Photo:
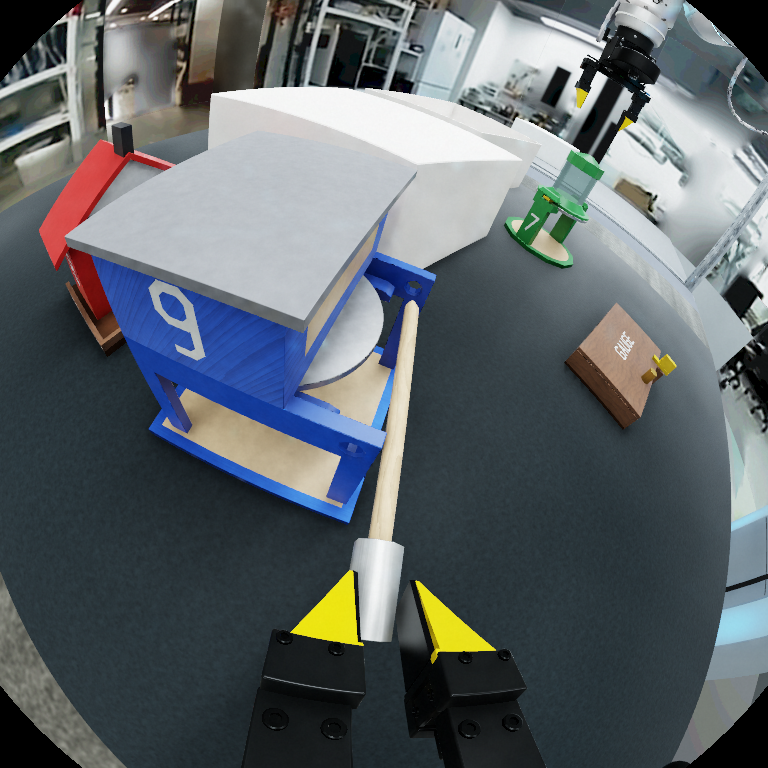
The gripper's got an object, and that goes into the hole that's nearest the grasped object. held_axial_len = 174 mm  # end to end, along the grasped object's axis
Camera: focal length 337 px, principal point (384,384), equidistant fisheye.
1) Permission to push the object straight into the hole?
Not yet. Swing the object's tail end 8° to the left and 3° further from the camera, pivoting on its leading end. Move the object 3 mm to the left and 3 mm further from the camera. Then slide it straight in.

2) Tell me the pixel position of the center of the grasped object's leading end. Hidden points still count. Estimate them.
(412,302)

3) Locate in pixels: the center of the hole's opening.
(413,287)

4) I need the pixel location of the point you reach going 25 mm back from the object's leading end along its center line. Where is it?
(409,329)

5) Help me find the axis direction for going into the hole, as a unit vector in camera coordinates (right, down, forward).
[0.28, -0.76, 0.59]

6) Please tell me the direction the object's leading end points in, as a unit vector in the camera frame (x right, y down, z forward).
[0.14, -0.77, 0.62]

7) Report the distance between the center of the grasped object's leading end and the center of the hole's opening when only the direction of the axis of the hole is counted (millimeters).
19

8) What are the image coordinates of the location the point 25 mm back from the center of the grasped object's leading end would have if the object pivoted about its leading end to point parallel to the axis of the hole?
(402,329)

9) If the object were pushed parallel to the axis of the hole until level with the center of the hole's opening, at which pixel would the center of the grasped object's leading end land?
(418,285)
